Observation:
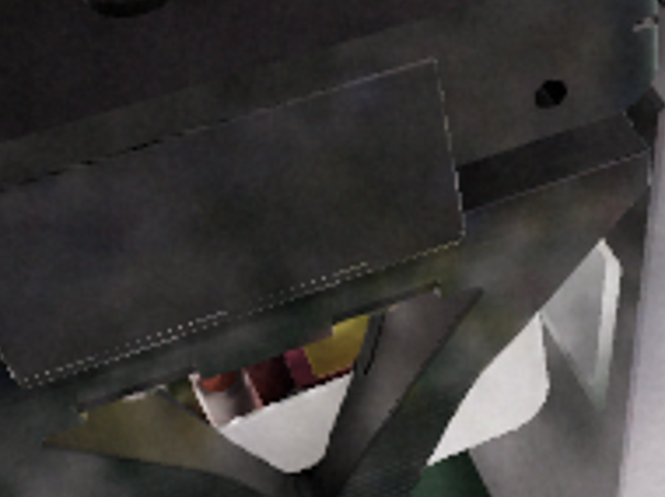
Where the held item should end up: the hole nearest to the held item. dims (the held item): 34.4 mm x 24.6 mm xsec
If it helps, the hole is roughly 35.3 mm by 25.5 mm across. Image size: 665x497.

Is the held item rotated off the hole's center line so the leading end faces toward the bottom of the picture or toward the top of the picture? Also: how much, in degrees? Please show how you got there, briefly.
Leading end at [510, 266]
30 mm back along its center line: [288, 352]
If it were straight, that would be at [284, 336]
The difference has a component of 16.7 px toward the bottom of the picture
At about 8.09 px/mm, that's 16.7 / 8.09 = 2.1 mm
Its tail end leans asin(2.1 / 30) = 4° that way, so its leading end points toward the top of the picture
=> 4° up

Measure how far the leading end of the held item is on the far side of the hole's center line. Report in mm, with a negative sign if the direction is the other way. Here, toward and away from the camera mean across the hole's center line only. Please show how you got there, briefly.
Leading end at [510, 266], hole at [540, 235]
Gap along the axis ≈ 3.0 mm
Pushed straight in, it lands at [531, 259]
Its miss has a component of 15.9 px to the far side
Scale that way ≈ 2.26 px/mm
Offset = 15.9 / 2.26 = 7.0 mm
=> 7.0

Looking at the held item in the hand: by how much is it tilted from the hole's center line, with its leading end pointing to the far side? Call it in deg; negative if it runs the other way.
-7

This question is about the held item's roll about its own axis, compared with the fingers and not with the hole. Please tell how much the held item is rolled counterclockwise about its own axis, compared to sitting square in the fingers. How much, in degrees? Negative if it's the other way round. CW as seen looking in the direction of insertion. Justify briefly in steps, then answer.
Across its leading end, its midline runs from [470, 194] to [553, 344]
Square in the fingers, that would run from [470, 194] to [553, 344]
So it's rolled about 0°
=> 0

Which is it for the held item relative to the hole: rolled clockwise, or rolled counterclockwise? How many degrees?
0°

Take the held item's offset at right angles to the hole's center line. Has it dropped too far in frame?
Yes

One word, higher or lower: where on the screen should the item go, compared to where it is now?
higher

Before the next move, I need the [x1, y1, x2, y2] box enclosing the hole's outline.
[485, 73, 607, 397]

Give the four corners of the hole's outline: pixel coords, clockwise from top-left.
[485, 73], [607, 261], [596, 397], [487, 214]

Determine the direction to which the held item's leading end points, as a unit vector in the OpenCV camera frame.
[0.90, -0.37, 0.25]

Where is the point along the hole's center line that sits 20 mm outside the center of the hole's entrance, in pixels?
[389, 281]

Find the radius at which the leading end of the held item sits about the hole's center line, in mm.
7.5
